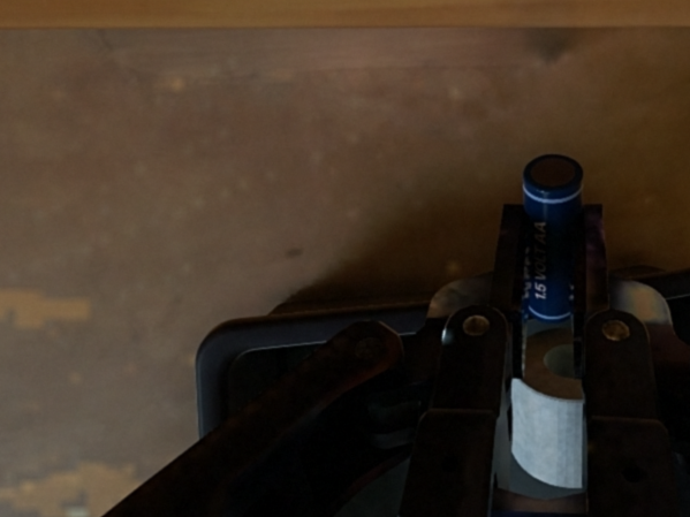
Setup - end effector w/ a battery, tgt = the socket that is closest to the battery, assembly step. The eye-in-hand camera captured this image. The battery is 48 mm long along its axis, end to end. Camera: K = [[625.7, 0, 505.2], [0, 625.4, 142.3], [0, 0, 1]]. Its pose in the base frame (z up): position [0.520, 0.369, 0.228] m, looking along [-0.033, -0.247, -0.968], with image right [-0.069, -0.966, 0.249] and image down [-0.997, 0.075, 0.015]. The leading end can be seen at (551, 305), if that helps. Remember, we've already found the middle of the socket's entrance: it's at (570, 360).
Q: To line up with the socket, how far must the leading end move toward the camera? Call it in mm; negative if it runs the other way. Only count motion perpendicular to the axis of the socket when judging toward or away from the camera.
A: 0.0
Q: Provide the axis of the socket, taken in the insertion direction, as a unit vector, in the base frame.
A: [-0.97, 0.00, -0.25]
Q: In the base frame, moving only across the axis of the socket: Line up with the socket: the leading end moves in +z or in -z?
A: +z
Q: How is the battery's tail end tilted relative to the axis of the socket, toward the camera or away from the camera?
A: toward
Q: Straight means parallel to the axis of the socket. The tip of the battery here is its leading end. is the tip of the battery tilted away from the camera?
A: yes
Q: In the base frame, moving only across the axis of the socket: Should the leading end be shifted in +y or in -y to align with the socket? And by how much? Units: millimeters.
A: -y, 5.3 mm
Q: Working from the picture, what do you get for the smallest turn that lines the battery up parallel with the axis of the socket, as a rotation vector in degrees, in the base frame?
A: [2, 18, -7]
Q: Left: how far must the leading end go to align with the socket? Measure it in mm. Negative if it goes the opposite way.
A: -5.7
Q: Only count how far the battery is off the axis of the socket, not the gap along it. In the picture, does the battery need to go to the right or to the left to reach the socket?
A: It needs to go to the right.
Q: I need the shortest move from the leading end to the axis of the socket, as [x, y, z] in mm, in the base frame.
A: [-0.5, -5.3, 1.9]
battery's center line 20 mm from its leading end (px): (551, 254)
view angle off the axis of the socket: 55°
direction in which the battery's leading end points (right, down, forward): [0.05, 0.81, 0.58]
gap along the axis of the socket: 17.2 mm
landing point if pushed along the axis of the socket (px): (550, 359)
